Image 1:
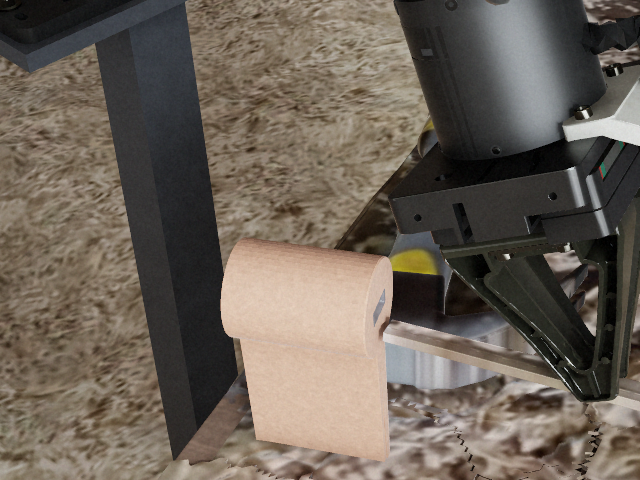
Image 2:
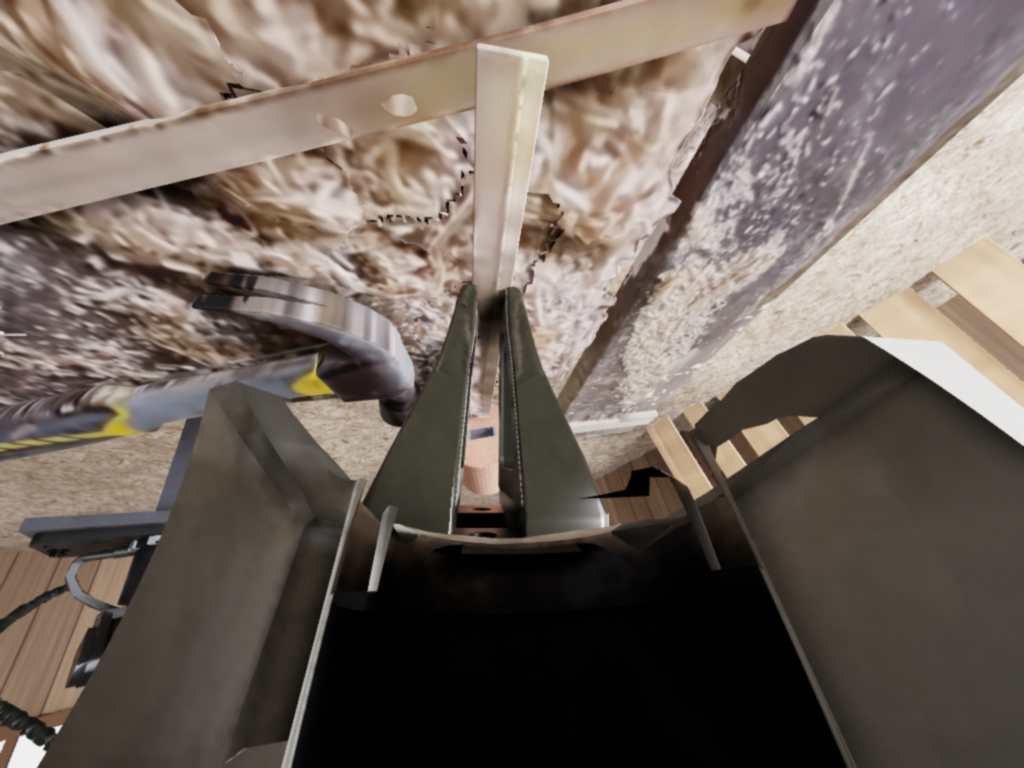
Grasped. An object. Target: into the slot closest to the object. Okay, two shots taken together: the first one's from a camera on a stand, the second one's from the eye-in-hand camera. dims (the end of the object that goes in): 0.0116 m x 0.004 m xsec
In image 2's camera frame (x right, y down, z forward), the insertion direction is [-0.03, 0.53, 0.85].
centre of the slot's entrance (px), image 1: (379, 307)
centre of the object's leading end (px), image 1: (386, 329)
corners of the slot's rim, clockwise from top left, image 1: (383, 291), (384, 302), (374, 324), (374, 313)
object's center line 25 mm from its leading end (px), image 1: (450, 346)
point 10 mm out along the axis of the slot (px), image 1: (405, 311)
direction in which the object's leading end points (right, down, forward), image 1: [-0.91, -0.22, 0.34]
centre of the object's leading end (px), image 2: (479, 415)
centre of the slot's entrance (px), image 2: (481, 433)
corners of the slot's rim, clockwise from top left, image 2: (468, 430), (492, 426), (494, 435), (470, 439)
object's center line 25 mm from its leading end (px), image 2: (482, 388)
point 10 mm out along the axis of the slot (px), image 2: (480, 425)
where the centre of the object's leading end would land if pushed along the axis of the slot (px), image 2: (480, 416)
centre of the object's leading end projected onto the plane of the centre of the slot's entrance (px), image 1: (380, 328)
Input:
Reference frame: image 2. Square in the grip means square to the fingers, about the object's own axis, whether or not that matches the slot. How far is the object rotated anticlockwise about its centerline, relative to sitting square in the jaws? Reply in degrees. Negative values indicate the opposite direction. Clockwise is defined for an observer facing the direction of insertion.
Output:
-1
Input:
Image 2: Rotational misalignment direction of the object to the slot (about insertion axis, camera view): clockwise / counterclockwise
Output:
clockwise
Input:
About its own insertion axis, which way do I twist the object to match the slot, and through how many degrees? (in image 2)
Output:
Counterclockwise, through 12 degrees.
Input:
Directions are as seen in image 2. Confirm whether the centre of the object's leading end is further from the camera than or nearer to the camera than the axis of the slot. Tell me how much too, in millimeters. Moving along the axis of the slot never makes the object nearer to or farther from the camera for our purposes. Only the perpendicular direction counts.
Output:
9.7 mm further
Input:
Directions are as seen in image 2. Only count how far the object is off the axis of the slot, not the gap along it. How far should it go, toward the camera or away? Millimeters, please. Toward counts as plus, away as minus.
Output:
+9.7 mm
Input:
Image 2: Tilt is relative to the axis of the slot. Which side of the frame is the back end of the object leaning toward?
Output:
Right
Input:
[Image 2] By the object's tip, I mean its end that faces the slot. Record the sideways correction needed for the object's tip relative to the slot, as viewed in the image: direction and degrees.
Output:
Right, 6°
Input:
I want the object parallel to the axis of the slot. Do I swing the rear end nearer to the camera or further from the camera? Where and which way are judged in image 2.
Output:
nearer
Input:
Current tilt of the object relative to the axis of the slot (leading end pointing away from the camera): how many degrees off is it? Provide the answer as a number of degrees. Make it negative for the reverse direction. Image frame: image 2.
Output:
-3
